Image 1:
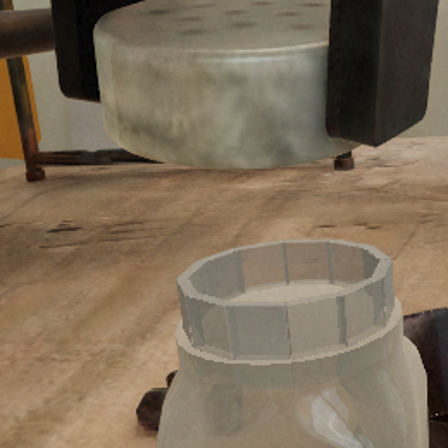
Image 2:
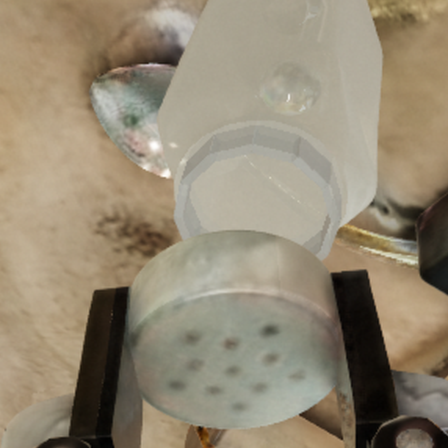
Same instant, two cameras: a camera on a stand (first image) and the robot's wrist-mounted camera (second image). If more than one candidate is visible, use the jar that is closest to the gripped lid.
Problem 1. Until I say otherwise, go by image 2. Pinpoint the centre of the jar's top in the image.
(255, 219)

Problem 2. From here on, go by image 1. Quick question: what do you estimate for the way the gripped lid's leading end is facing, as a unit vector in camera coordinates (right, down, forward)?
[-0.01, 0.85, 0.53]

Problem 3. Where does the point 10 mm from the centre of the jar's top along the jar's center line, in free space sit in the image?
(277, 208)

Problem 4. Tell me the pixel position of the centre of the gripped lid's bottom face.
(243, 124)

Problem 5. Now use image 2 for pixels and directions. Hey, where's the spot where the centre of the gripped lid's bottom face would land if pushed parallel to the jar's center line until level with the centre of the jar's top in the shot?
(246, 235)

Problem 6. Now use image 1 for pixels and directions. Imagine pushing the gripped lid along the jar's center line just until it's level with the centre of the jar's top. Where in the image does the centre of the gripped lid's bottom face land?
(260, 275)

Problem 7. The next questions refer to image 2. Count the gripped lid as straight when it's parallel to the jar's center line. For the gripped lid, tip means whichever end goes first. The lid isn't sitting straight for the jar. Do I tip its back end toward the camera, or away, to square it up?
Toward

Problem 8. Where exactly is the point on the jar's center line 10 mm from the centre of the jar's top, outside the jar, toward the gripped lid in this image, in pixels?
(249, 247)

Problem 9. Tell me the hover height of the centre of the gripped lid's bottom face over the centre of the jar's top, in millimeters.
24.0 mm

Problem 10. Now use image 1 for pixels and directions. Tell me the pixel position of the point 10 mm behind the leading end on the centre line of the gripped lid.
(241, 56)

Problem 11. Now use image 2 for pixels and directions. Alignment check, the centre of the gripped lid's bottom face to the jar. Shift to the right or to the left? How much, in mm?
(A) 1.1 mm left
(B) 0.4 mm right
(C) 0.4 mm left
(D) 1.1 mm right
D

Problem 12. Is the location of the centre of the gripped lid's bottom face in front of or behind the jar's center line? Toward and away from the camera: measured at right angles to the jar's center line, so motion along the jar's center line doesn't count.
behind

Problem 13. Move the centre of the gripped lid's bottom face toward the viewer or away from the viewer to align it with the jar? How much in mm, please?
toward, 4.5 mm

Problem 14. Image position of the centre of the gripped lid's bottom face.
(231, 306)

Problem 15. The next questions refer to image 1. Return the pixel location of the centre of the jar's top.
(283, 268)

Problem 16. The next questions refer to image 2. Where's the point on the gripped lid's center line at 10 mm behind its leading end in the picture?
(233, 344)
